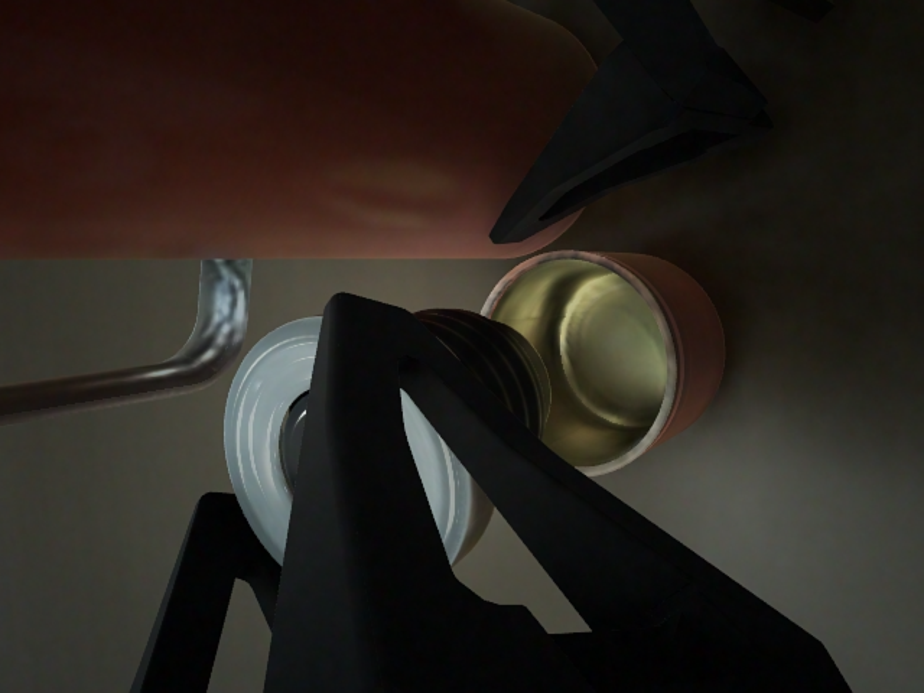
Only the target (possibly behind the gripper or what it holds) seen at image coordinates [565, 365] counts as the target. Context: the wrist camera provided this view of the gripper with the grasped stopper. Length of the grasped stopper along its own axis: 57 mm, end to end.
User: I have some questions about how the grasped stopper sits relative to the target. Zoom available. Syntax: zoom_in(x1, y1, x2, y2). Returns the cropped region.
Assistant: zoom_in(280, 60, 810, 590)
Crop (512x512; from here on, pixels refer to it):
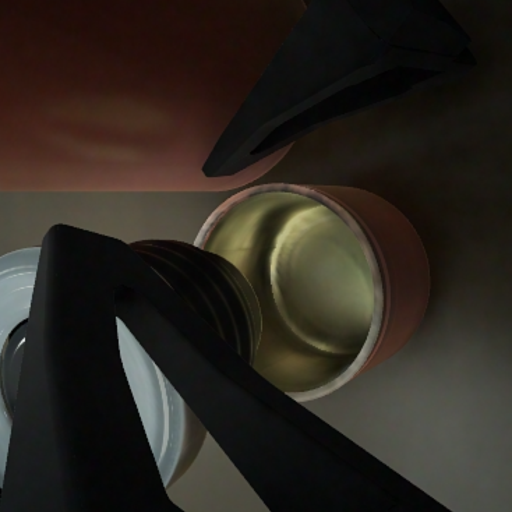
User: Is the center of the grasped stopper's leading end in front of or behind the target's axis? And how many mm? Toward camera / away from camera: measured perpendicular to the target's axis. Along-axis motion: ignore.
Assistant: 5.2 mm in front
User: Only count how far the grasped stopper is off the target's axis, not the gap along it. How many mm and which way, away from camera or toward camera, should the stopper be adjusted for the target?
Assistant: 5.2 mm away from the camera.
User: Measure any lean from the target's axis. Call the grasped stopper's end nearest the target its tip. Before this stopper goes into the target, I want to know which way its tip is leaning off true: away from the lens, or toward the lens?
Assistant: Away from the lens
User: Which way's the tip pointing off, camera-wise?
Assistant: Away from the camera.
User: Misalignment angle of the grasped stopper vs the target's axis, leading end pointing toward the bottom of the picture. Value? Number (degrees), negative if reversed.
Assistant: -6.7
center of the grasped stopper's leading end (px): [200, 315]
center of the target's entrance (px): [275, 294]
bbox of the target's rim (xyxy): [192, 192, 373, 394]
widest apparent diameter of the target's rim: 204 px
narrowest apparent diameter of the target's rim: 178 px
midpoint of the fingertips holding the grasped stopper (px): [13, 339]
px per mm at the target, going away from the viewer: 3.0
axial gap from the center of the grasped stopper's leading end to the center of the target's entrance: 46.8 mm
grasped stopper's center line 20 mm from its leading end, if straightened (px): [148, 328]
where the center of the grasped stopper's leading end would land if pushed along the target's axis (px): [291, 292]
